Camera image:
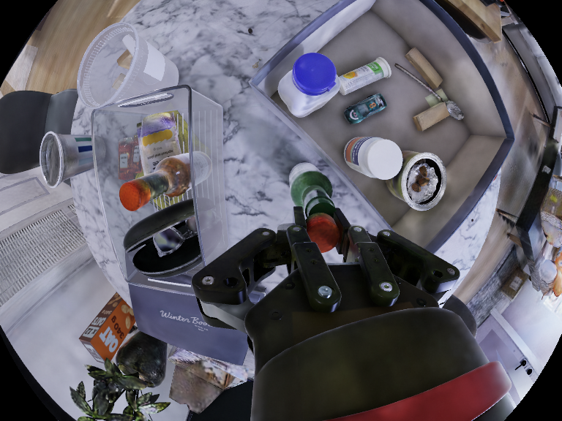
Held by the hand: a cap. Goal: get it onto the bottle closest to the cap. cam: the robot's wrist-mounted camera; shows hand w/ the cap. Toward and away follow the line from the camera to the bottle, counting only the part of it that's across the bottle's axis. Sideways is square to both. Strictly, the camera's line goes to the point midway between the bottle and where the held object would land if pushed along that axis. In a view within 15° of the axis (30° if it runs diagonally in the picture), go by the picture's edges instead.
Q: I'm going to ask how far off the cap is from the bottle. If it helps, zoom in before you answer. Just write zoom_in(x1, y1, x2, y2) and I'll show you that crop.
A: zoom_in(270, 190, 370, 290)
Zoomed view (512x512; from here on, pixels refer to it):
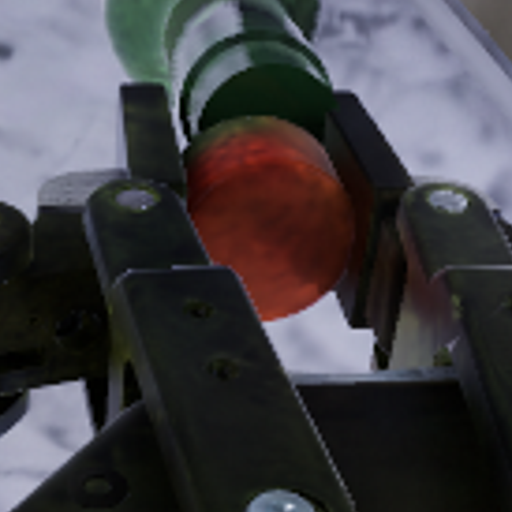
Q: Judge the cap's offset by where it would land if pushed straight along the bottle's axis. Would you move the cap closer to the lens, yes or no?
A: Yes
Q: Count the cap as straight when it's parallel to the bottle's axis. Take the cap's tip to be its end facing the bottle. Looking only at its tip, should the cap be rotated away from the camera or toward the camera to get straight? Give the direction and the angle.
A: Away from the camera, 5°
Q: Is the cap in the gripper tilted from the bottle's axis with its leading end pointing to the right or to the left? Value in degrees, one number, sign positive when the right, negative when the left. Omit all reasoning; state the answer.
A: 0
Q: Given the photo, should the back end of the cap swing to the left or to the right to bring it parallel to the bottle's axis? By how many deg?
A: 0°
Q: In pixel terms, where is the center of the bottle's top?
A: (270, 136)
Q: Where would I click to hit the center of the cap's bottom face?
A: (249, 195)
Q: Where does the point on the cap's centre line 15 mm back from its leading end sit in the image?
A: (267, 247)
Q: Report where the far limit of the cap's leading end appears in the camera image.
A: (276, 263)
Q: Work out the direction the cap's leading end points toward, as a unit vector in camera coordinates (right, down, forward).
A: [-0.01, -0.40, 0.92]
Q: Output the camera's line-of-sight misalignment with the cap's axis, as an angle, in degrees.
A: 30°
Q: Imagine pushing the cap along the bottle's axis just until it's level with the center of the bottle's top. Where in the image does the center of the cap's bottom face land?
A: (243, 179)
